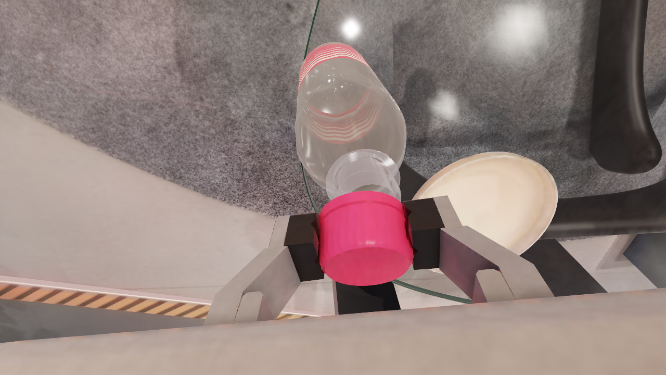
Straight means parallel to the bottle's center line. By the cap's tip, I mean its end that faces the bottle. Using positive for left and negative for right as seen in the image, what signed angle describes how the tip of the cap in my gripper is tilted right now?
-7°

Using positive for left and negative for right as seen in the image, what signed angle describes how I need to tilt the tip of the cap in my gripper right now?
7°

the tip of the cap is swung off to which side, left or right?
right

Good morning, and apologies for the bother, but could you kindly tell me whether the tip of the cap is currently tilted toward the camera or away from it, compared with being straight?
Toward

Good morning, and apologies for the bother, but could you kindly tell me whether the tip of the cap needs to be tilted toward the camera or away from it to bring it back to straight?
Away

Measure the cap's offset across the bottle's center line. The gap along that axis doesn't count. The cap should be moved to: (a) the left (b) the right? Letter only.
b

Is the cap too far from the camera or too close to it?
Too close to the camera, by 3.9 mm.
